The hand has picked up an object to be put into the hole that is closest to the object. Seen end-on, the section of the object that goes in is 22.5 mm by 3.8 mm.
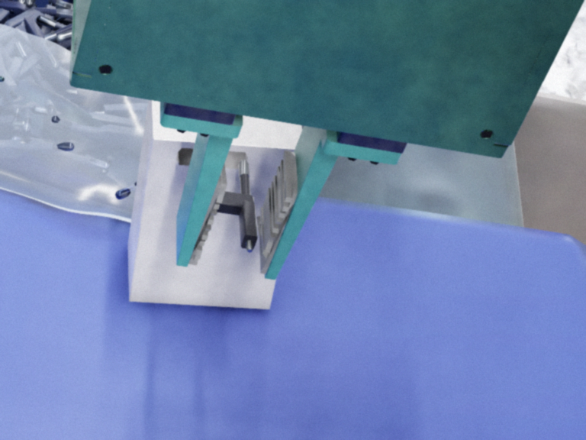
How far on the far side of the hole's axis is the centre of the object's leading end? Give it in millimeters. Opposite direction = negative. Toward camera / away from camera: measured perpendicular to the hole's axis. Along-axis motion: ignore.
-2.5
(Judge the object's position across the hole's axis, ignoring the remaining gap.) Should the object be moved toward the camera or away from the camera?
away from the camera
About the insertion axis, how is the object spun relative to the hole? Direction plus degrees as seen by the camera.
CW 6°
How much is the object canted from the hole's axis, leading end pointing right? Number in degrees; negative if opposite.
0
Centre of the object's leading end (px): (219, 158)
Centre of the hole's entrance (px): (212, 158)
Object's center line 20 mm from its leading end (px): (222, 193)
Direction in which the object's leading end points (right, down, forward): [-0.07, -0.69, 0.72]
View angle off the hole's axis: 42 deg
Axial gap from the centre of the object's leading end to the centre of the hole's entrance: 2.8 mm
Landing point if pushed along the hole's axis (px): (219, 153)
